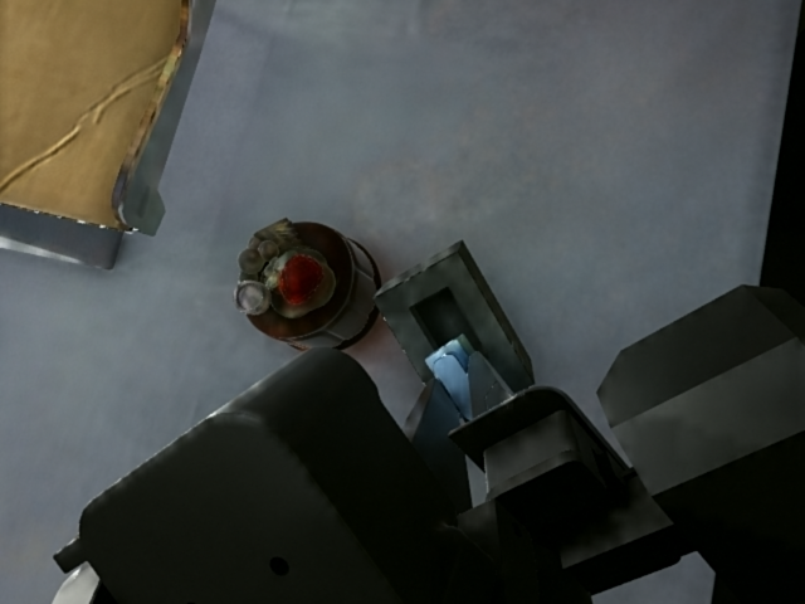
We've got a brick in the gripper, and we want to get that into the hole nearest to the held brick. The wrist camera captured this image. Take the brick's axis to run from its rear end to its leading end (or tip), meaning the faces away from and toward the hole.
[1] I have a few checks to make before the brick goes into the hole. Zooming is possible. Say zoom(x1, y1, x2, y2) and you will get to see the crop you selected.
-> zoom(330, 210, 610, 490)
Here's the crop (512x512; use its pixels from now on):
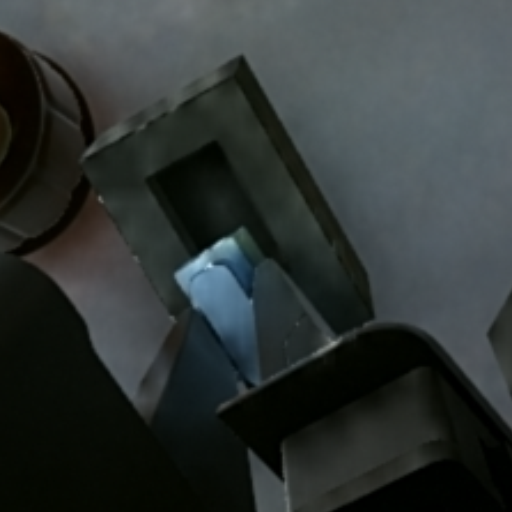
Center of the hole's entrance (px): (218, 225)
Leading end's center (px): (254, 305)
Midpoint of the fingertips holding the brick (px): (237, 305)
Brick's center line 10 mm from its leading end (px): (243, 319)
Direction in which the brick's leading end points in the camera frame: [0.35, -0.15, 0.92]
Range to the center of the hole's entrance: 21.5 cm
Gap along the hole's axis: 4.2 mm
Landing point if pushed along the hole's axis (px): (255, 298)
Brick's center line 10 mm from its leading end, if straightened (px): (252, 324)
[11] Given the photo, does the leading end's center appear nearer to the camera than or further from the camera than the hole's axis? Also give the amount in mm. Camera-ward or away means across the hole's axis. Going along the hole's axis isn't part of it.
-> 15.1 mm further
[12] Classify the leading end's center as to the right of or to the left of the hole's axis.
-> Right
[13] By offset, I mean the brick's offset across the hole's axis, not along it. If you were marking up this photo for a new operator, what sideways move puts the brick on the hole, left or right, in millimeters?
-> Left, 10.9 mm
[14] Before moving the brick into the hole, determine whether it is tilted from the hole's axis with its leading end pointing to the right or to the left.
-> Right
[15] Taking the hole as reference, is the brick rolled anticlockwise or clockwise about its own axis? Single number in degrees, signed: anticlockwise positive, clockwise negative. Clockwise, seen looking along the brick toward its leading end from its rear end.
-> 6
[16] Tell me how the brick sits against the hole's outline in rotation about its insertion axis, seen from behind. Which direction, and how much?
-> Counterclockwise, 6 degrees
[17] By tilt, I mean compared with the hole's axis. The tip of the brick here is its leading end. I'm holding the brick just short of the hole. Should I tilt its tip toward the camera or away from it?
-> Toward the camera.
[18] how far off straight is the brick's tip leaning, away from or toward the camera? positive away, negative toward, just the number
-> +4°
